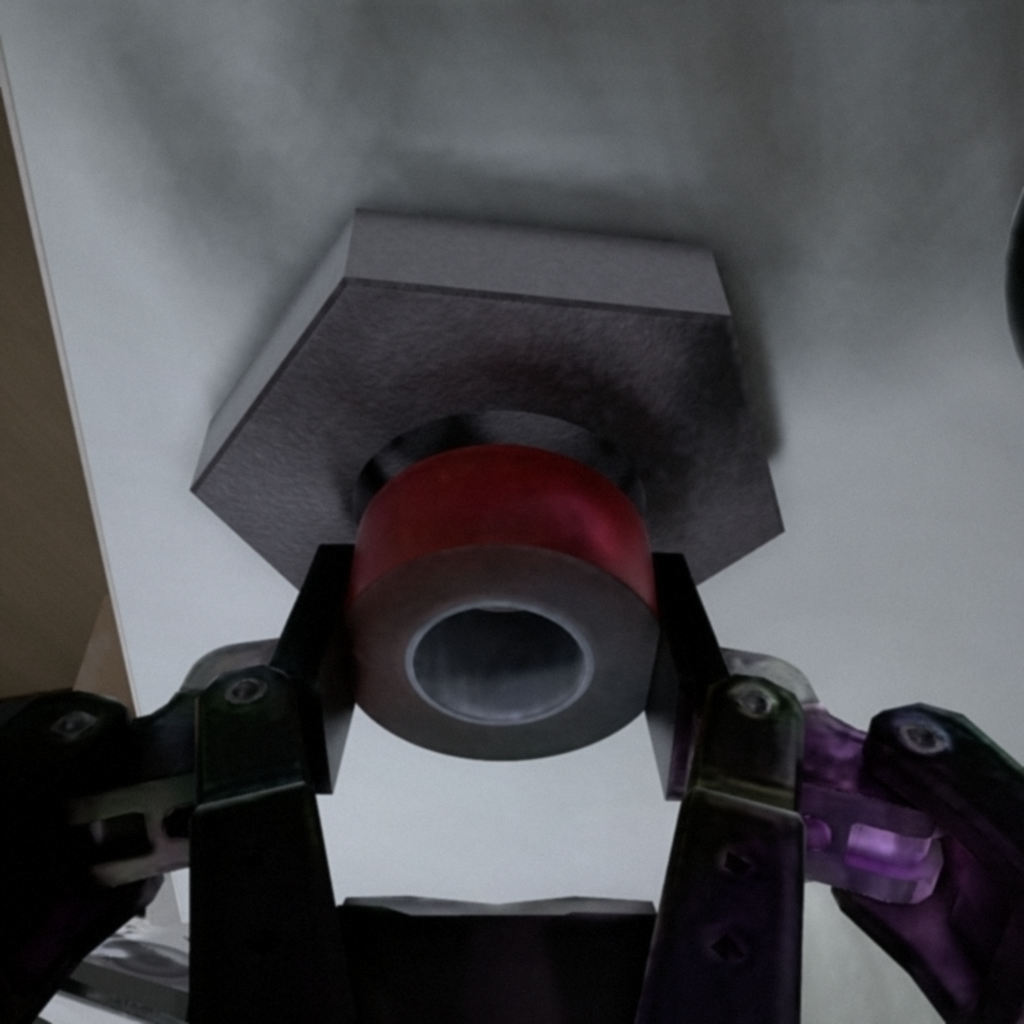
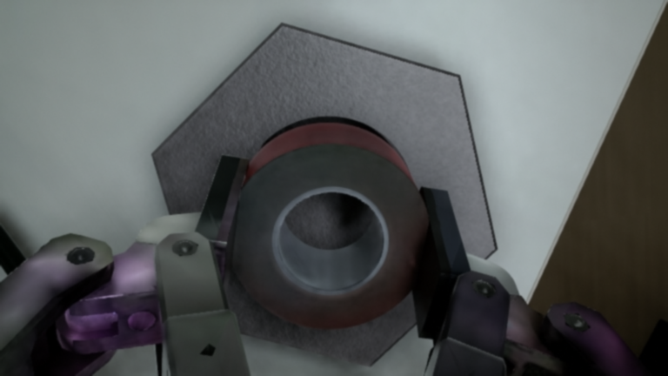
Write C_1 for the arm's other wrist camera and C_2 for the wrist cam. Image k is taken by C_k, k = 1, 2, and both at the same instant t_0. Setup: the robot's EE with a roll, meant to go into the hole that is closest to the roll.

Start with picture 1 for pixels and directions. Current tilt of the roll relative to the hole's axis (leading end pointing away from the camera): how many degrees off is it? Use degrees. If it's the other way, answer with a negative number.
11

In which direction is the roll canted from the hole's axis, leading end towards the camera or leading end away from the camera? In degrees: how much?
away, 11°

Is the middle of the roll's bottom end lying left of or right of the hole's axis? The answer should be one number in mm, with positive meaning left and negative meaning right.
-0.4

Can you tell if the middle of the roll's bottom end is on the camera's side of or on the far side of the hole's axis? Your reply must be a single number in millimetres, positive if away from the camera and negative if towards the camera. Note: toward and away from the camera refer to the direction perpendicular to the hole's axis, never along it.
0.1

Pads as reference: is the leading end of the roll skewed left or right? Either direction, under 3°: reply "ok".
ok

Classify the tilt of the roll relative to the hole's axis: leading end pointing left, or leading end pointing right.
right
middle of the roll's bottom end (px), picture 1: [503, 559]
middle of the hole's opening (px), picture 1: [500, 514]
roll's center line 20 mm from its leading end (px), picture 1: [501, 644]
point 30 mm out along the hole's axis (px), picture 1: [503, 655]
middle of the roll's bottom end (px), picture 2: [327, 208]
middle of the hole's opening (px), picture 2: [328, 202]
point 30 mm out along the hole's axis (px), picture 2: [330, 222]
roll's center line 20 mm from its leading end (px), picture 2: [329, 236]
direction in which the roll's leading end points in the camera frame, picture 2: [-0.04, -0.33, 0.94]
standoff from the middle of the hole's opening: 10.3 mm
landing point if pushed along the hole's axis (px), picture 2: [326, 202]
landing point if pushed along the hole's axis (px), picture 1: [502, 514]
